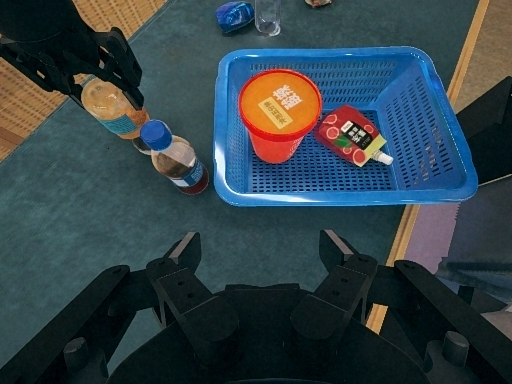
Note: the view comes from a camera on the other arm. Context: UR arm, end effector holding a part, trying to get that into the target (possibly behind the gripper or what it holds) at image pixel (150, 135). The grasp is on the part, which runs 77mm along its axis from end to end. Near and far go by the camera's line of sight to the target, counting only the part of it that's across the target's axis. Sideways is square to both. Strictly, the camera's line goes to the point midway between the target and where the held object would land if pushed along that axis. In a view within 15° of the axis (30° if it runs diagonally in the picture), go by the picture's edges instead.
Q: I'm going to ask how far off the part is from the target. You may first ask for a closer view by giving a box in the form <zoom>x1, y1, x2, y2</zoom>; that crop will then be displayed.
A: <zoom>80, 60, 190, 170</zoom>
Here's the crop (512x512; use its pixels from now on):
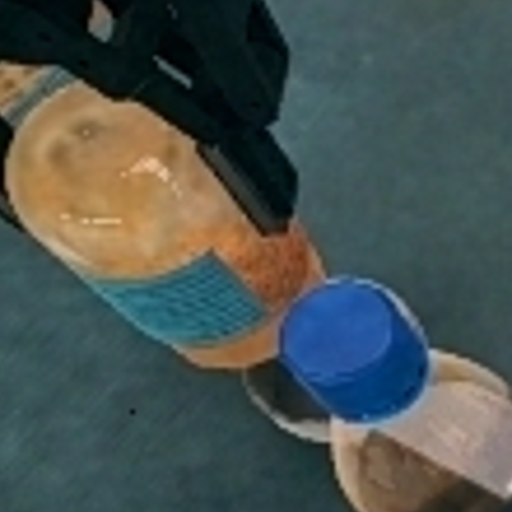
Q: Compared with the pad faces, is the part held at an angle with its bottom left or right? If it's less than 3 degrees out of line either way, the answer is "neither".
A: neither
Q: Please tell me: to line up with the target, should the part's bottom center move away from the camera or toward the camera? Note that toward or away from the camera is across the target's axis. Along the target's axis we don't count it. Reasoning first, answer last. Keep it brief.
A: Bottom at (244, 297), target at (329, 350)
Gap along the axis ≈ 24.4 mm
Pushed straight in, it lands at (279, 335)
Its miss has a component of 40.8 px away from the camera
Scale that way ≈ 2.08 px/mm
Offset = 40.8 / 2.08 = 19.6 mm
Final answer: Toward
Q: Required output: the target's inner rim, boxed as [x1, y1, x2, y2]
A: [248, 282, 409, 420]
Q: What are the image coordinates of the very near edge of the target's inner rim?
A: (376, 401)
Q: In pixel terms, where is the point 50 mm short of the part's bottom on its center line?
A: (153, 201)
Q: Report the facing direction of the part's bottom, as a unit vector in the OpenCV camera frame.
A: [0.02, 0.32, 0.95]
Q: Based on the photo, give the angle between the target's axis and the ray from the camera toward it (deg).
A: 42 degrees
